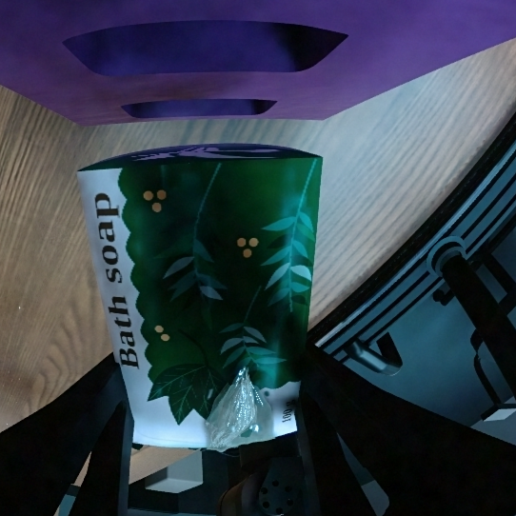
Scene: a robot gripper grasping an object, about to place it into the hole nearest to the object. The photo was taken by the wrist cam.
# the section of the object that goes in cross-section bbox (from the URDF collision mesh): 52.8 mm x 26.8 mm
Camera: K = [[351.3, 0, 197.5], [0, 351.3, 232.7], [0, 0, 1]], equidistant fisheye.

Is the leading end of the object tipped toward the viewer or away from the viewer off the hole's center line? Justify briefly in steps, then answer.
Leading end at [195, 144]
50 mm back along its center line: [207, 331]
If it were straight, that would be at [202, 346]
The difference has a component of 13.0 px away from the viewer
At about 1.57 px/mm, that's 13.0 / 1.57 = 8.3 mm
Its rear end leans asin(8.3 / 50) = 10° that way, so its leading end points toward the viewer
So: toward

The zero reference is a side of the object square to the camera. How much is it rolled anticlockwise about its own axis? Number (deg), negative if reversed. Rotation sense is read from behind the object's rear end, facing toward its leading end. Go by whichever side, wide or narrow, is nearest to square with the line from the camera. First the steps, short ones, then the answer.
Across its leading end, its midline runs from [107, 152] to [284, 140]
Square to the camera, that would run from [107, 152] to [284, 140]
So it's rolled about 0°
So: 0

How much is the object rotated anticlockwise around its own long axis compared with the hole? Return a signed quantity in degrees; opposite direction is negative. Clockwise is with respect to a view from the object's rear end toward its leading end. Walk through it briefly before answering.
Across its leading end, its midline runs from [107, 152] to [284, 140]
Matched to the hole, that would run from [107, 152] to [283, 140]
So it's rolled about 1° anticlockwise
So: 1

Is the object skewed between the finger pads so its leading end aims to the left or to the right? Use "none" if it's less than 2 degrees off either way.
none

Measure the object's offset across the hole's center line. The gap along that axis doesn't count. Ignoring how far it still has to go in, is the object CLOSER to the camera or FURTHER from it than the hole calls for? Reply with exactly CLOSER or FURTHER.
FURTHER

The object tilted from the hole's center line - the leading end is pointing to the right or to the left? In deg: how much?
left, 2 degrees

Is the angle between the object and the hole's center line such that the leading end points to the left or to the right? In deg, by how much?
left, 2 degrees

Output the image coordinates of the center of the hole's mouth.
[204, 50]

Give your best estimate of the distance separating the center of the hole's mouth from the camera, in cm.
8.1 cm

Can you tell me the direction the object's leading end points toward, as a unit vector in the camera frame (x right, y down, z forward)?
[-0.07, -0.95, -0.30]

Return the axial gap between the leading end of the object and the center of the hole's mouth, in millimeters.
20.9 mm

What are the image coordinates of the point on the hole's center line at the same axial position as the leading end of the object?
[207, 141]

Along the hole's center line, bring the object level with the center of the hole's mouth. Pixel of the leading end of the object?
[192, 60]

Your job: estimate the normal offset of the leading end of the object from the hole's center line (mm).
6.7 mm
